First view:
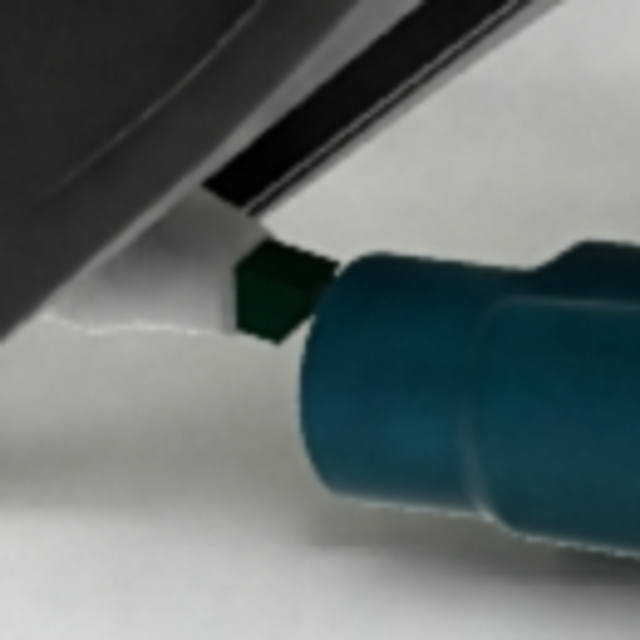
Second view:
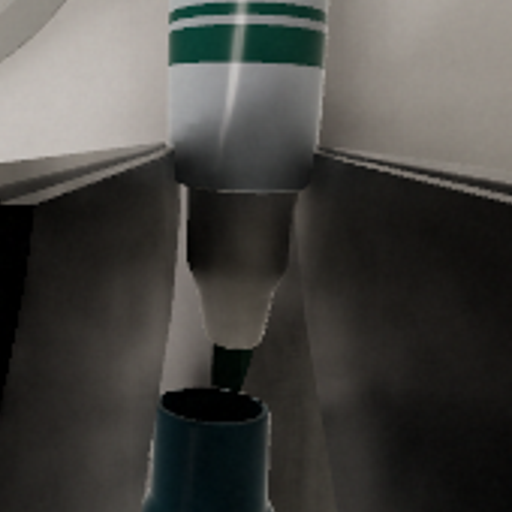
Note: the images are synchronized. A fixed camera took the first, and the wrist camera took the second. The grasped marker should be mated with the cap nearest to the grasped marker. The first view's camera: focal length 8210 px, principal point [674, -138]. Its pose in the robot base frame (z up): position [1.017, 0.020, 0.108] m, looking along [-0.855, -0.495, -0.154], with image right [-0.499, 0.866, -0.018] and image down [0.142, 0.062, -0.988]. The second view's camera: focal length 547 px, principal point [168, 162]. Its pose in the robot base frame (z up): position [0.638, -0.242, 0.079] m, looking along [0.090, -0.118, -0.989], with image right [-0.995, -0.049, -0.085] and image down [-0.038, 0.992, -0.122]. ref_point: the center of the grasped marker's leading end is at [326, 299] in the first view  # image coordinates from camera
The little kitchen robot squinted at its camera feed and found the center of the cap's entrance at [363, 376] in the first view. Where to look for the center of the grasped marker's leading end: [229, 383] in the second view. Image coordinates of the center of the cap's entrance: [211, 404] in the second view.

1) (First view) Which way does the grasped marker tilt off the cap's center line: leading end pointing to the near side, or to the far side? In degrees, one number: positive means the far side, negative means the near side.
3
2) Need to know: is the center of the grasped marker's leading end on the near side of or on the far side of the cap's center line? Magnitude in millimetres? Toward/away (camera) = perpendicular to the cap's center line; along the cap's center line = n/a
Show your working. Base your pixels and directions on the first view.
The first view: leading end at [326, 299], cap at [363, 376]
The second view: leading end at [229, 383], cap at [211, 404]
Let g be the gap along the axis, d the offset away from the first view's camera, and s the offset downward in the first view
s ≈ -4.0 mm
In the first view it looks 2.6 mm out along the axis: 0.85 g - 0.52 d = 2.6
In the second view it looks 2.0 mm across the axis (right is positive): 0.97 d - 0.26 s = 2.0
Solving: g = 3.7 mm, d = 1.0 mm
=> far side, 1.0 mm
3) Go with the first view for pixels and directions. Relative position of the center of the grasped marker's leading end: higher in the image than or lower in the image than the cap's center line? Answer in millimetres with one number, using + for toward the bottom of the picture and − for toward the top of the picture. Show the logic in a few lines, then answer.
Leading end at [326, 299], cap at [363, 376]
Gap along the axis ≈ 3.6 mm
Pushed straight in, it lands at [380, 305]
Its miss has a component of 72.6 px toward the top of the picture
Scale that way ≈ 17.93 px/mm
Offset = 72.6 / 17.93 = 4.0 mm
=> -4.0
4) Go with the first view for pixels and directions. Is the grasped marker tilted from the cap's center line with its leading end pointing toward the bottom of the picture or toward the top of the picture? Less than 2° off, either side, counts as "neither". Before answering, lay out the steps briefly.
Leading end at [326, 299]
10 mm back along its center line: [179, 248]
If it were straight, that would be at [177, 282]
The difference has a component of 34.0 px toward the top of the picture
At about 17.66 px/mm, that's 34.0 / 17.66 = 1.9 mm
Its back end leans asin(1.9 / 10) = 11° that way, so its leading end points toward the bottom of the picture
=> down
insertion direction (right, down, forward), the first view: [0.87, 0.07, -0.49]
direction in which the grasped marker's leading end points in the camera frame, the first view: [0.85, 0.27, -0.45]
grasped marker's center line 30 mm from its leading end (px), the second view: [240, 122]
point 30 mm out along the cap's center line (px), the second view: [220, 158]
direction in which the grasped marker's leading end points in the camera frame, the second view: [-0.03, 1.00, 0.09]
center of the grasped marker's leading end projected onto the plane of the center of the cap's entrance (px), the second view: [228, 415]
